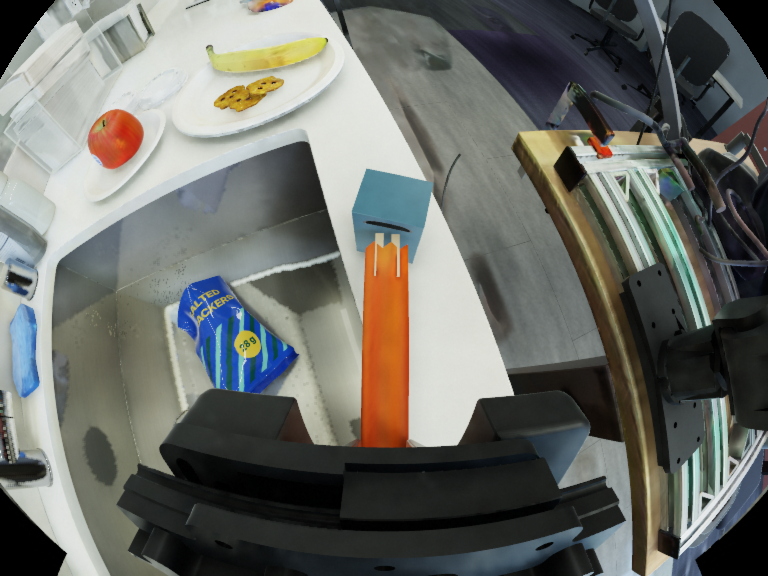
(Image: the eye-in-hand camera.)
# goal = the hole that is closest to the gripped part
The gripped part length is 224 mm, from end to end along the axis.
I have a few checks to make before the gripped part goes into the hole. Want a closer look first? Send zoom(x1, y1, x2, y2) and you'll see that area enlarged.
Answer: zoom(300, 180, 500, 380)
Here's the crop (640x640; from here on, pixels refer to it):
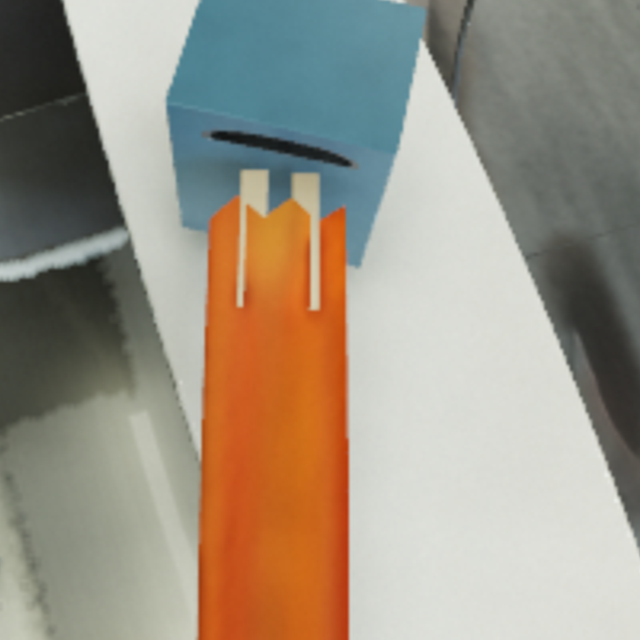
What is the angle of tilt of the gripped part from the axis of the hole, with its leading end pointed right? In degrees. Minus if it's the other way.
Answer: -12
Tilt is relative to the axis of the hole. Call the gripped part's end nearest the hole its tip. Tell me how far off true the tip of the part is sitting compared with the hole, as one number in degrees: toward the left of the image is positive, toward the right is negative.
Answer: 12°
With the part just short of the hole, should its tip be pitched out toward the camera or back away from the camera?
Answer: Out toward the camera
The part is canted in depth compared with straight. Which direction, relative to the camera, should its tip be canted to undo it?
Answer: Toward the camera
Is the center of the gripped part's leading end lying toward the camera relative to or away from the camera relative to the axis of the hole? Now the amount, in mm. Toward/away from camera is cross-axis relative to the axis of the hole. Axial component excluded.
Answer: 8.6 mm away
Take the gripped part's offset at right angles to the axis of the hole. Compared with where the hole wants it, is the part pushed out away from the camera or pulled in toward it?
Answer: Pushed out
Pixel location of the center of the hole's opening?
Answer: [280, 145]
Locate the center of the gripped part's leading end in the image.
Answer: [279, 174]
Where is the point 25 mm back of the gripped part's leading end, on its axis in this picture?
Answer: [278, 296]
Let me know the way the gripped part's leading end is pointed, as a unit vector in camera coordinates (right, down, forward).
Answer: [0.02, -0.95, 0.30]
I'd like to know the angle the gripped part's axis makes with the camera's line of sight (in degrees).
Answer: 62
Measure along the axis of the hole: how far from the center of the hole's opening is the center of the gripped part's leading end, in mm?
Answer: 1.5 mm
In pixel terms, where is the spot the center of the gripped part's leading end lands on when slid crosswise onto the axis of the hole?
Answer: [278, 152]
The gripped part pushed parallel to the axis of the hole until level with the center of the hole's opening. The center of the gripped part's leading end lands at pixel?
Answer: [281, 168]
